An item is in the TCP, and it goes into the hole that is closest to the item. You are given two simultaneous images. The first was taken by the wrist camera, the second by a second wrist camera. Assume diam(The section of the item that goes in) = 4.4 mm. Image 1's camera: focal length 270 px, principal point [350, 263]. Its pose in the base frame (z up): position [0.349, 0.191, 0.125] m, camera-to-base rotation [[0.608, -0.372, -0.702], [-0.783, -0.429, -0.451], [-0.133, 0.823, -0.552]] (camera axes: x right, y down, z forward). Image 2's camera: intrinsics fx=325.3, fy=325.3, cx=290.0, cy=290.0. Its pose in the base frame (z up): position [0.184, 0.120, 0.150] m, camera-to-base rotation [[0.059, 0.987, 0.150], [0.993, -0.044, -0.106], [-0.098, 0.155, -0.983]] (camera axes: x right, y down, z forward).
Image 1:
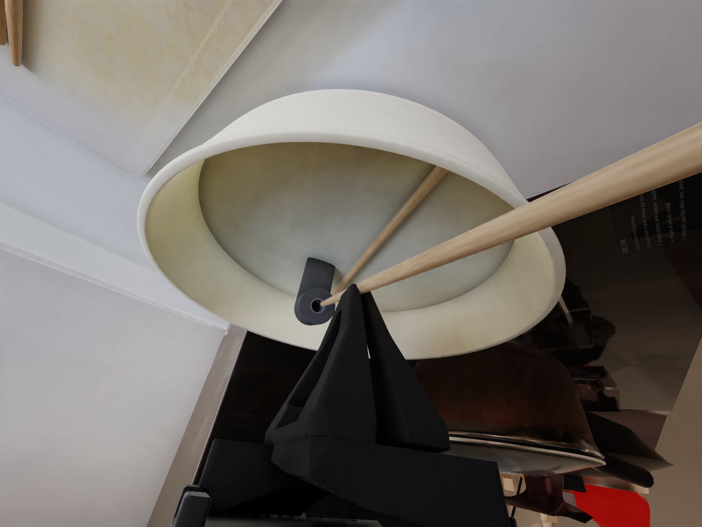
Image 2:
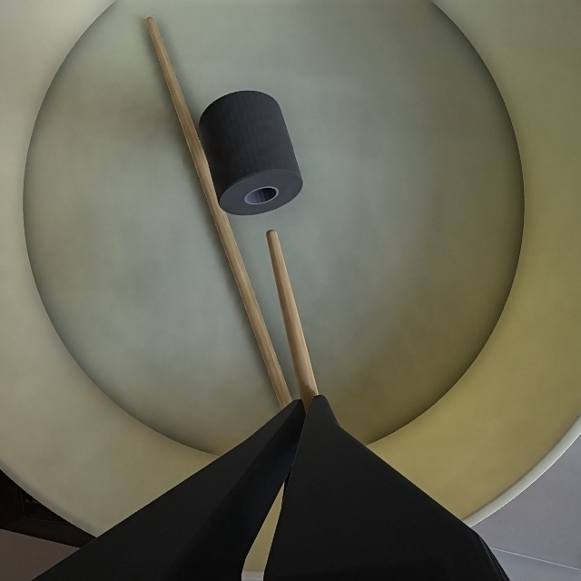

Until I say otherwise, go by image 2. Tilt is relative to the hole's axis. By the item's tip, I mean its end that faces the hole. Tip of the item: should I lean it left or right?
Left.
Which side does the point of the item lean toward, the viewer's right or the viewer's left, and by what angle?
The viewer's right, 3°
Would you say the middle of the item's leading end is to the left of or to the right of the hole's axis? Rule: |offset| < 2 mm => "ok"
ok
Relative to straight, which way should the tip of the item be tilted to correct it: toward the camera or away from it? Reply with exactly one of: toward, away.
away
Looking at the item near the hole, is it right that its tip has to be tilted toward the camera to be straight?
No
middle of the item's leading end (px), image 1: [322, 304]
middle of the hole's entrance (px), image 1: [317, 305]
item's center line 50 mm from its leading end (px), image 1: [347, 293]
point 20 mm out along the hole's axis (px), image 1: [324, 303]
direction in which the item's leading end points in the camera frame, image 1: [-0.40, 0.26, 0.88]
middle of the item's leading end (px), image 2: [270, 229]
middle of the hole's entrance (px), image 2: [261, 195]
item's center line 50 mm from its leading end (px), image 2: [305, 377]
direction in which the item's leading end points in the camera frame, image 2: [-0.23, -0.97, 0.09]
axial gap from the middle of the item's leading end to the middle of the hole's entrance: 13 mm
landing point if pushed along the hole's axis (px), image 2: [260, 196]
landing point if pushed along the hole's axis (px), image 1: [318, 305]
